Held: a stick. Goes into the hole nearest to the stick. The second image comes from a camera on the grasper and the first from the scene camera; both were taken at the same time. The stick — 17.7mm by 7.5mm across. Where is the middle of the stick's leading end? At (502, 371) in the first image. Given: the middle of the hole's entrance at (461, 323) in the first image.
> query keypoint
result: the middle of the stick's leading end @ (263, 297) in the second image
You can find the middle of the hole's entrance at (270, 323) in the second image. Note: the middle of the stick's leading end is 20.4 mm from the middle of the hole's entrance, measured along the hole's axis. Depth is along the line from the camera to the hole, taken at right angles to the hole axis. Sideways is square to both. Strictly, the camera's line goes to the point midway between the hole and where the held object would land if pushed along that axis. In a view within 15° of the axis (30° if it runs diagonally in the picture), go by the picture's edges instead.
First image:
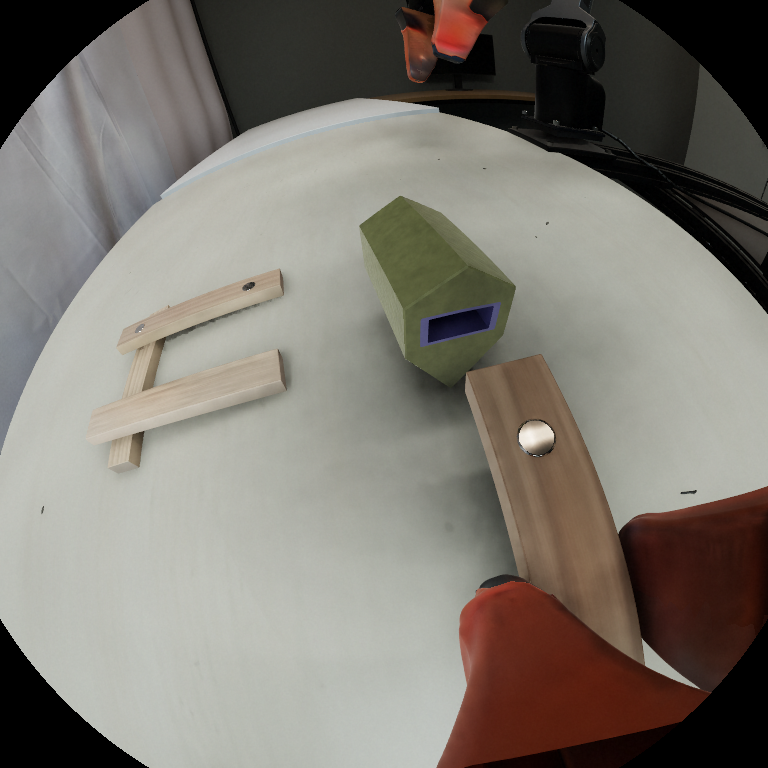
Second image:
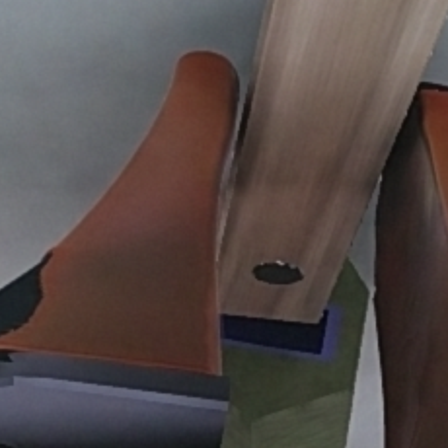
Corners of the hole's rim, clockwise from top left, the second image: (220, 292), (329, 309), (321, 355), (211, 337)
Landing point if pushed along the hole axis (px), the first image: (463, 311)
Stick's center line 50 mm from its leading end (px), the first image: (581, 607)

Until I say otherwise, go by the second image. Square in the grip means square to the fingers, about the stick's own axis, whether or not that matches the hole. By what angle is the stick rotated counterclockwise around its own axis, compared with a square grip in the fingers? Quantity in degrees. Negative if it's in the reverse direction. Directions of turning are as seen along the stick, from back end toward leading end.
1
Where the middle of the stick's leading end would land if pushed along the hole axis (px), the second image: (263, 345)
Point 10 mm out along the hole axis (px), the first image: (478, 350)

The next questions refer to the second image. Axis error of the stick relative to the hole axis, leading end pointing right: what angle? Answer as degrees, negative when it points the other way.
-7

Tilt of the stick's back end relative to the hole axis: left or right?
Right
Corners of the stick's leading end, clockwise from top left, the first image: (465, 370), (541, 352), (534, 372), (464, 390)

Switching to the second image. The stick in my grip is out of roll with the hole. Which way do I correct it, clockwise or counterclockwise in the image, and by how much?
Clockwise, by 6°.

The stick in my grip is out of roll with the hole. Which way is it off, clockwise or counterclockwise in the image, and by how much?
Counterclockwise, by 6°.

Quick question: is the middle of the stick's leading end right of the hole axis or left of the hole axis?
Left

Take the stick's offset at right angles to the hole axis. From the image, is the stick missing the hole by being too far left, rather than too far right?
Yes

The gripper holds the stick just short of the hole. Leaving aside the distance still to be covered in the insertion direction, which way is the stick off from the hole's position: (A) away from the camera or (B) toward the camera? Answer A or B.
B
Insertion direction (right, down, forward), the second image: [0.13, 0.42, 0.90]

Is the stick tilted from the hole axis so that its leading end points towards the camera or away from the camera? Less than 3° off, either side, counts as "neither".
neither

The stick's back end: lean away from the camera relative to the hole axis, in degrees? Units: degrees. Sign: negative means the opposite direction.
-1
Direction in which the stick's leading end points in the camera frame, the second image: [0.01, 0.41, 0.91]
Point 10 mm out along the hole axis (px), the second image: (270, 300)

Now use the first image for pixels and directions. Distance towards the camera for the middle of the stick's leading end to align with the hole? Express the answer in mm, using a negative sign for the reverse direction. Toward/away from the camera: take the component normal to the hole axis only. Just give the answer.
-3.5

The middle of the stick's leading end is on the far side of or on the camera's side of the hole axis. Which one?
Camera's side
